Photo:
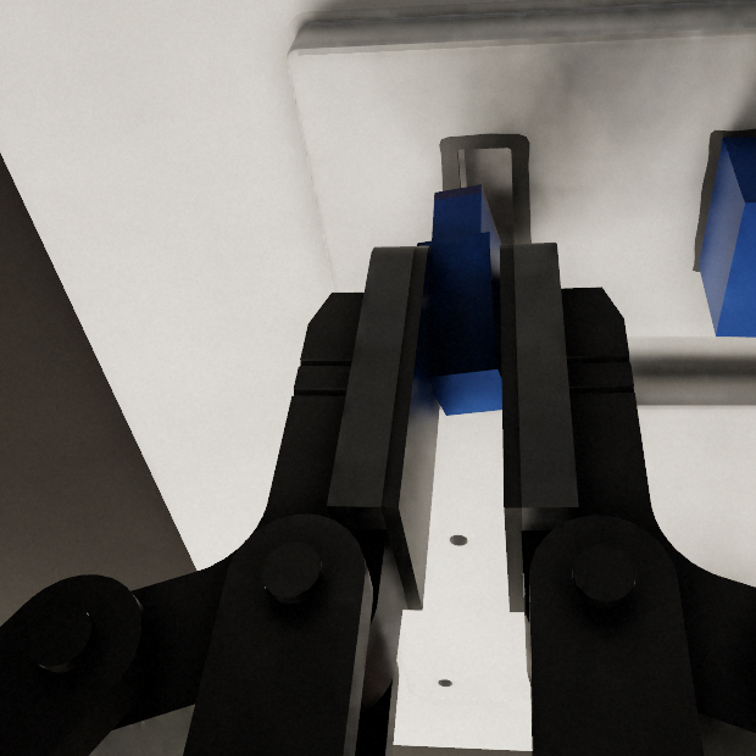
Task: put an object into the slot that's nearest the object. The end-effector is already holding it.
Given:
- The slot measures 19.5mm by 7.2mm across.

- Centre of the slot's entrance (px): [487, 209]
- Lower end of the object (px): [474, 232]
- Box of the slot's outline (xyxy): [457, 147, 514, 264]
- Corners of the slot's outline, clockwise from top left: [457, 149], [510, 147], [514, 263], [466, 264]
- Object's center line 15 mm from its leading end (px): [472, 320]
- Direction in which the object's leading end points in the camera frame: [0.04, -0.82, 0.57]
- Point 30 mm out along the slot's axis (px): [477, 350]
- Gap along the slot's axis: 6 mm
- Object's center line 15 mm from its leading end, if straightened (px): [468, 301]
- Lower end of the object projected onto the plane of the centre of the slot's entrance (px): [476, 210]

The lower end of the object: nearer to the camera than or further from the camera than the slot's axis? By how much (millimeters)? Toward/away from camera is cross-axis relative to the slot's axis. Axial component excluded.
0 mm

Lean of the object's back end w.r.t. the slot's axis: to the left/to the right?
Right

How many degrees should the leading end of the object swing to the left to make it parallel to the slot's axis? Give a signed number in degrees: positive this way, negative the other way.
-3

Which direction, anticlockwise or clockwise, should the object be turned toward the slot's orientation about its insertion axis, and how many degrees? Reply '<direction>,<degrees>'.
clockwise,10

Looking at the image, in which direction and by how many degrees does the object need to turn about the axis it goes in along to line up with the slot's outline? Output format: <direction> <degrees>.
clockwise 10

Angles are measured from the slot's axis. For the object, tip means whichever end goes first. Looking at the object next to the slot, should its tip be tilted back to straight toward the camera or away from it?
Its tip should be tilted back away from the camera.

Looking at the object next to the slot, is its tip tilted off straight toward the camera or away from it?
Its tip is tilted off toward the camera.

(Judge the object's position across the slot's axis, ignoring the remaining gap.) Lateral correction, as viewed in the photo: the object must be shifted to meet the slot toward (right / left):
Right

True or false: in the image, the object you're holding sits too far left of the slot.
True

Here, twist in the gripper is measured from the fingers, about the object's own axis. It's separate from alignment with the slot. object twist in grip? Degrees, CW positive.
-11°

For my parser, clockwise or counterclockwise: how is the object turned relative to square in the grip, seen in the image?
counterclockwise

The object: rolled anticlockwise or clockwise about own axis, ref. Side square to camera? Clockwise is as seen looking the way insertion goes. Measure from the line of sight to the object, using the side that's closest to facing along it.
Anticlockwise
